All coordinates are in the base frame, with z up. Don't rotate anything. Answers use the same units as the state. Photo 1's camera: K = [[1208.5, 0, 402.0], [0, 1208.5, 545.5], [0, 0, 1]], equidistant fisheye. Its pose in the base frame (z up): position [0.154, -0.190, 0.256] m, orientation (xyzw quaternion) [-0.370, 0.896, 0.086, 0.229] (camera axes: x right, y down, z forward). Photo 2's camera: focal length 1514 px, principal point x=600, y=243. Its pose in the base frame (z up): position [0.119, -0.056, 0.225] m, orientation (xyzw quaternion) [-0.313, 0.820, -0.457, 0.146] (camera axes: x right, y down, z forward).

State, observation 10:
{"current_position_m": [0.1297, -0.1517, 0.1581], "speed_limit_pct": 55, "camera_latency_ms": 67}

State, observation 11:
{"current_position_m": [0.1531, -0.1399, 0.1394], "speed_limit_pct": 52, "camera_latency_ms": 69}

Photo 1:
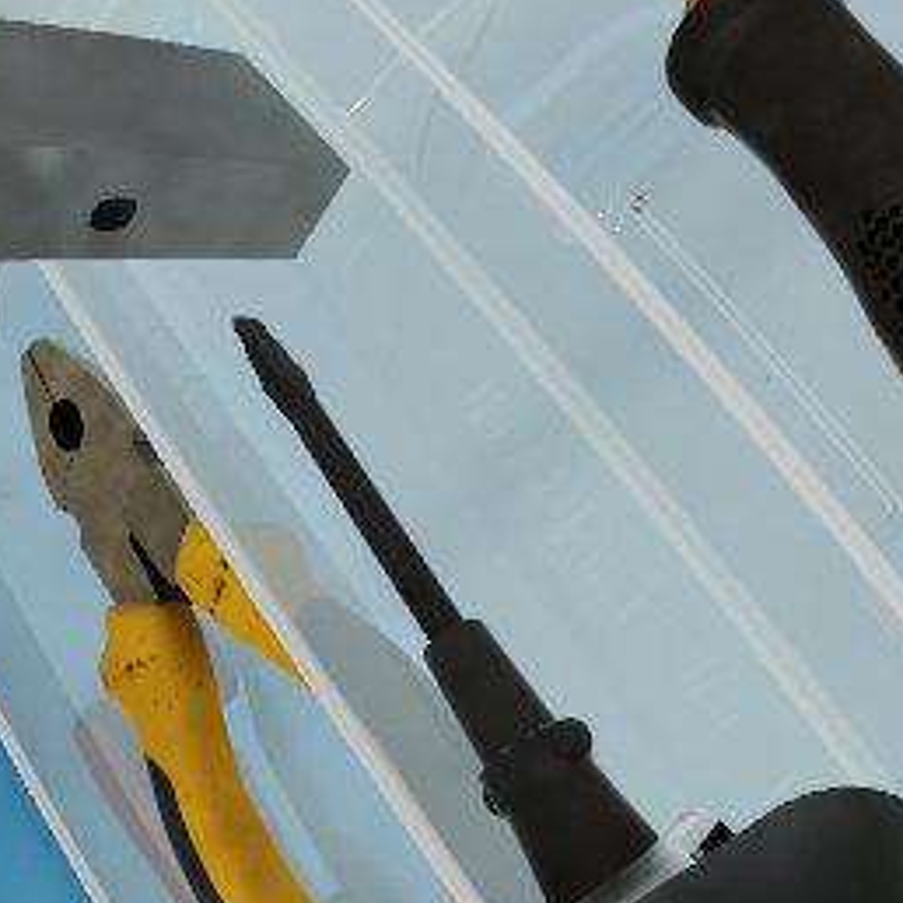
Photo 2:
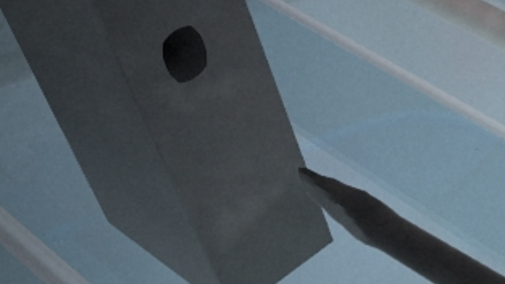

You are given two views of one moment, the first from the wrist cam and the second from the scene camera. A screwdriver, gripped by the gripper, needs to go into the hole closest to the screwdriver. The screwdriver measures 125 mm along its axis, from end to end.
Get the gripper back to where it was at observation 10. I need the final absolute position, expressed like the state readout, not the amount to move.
[0.1297, -0.1517, 0.1581]
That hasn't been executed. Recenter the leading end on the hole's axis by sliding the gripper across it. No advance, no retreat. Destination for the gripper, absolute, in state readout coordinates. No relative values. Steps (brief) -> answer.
Now at [0.1531, -0.1399, 0.1394]
Move by [0.0001, 0.0018, 0.0091]
x: 0.1531 + 0.0001 = 0.1532
y: -0.1399 + 0.0018 = -0.1381
z: 0.1394 + 0.0091 = 0.1485
=> [0.1532, -0.1381, 0.1485]
